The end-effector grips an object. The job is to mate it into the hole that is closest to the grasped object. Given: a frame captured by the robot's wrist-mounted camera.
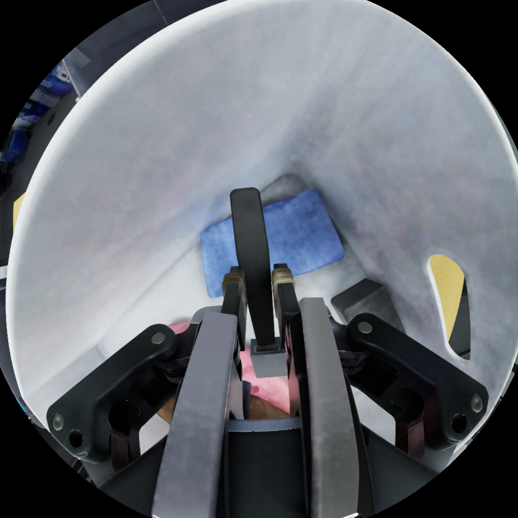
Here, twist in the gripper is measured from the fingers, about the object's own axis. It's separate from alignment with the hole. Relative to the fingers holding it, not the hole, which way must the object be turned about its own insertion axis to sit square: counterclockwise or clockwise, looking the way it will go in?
Clockwise

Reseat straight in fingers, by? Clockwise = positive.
+7°

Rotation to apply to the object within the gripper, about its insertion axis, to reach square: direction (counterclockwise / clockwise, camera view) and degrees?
clockwise, 7°

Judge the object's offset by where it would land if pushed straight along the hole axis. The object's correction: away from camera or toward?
Toward the camera.

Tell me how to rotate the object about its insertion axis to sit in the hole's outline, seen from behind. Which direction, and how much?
Clockwise, 7 degrees

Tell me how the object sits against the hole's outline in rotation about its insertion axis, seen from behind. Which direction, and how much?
Counterclockwise, 7 degrees

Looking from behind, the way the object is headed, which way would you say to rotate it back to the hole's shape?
Clockwise.
